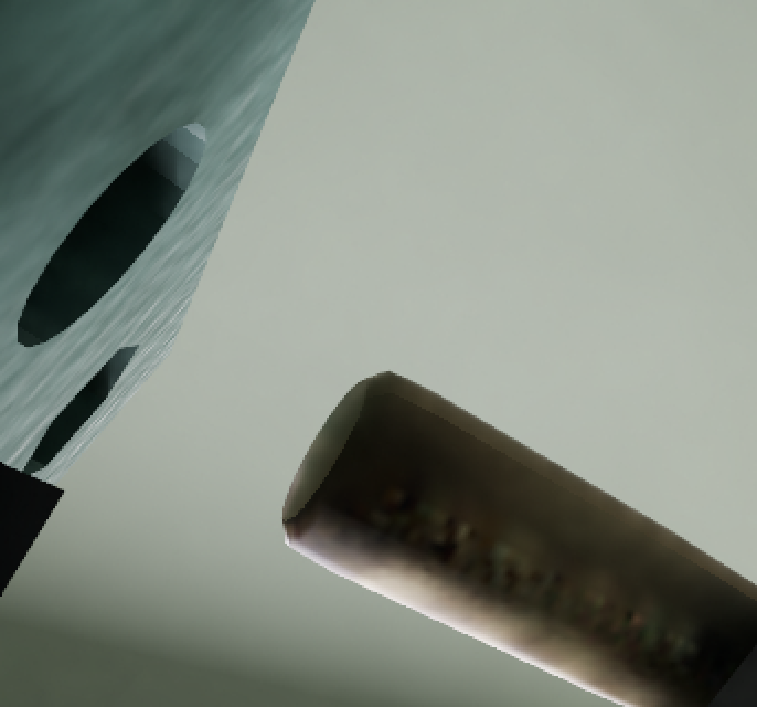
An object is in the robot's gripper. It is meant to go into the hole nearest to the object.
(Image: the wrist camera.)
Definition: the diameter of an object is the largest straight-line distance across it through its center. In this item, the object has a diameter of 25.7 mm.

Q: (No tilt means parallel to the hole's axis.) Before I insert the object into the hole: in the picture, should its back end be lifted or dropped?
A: Dropped

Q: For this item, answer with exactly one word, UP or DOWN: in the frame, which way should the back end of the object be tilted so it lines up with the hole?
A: DOWN

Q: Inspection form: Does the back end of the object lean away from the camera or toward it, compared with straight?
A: The back end leans 5.9° away from the camera.

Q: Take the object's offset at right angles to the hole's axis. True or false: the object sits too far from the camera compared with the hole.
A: True

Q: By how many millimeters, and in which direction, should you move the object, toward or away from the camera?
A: 2 mm toward the camera

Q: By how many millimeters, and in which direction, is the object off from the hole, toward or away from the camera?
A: 2 mm away from the camera

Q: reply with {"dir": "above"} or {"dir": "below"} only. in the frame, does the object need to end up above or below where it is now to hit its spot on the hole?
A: {"dir": "above"}
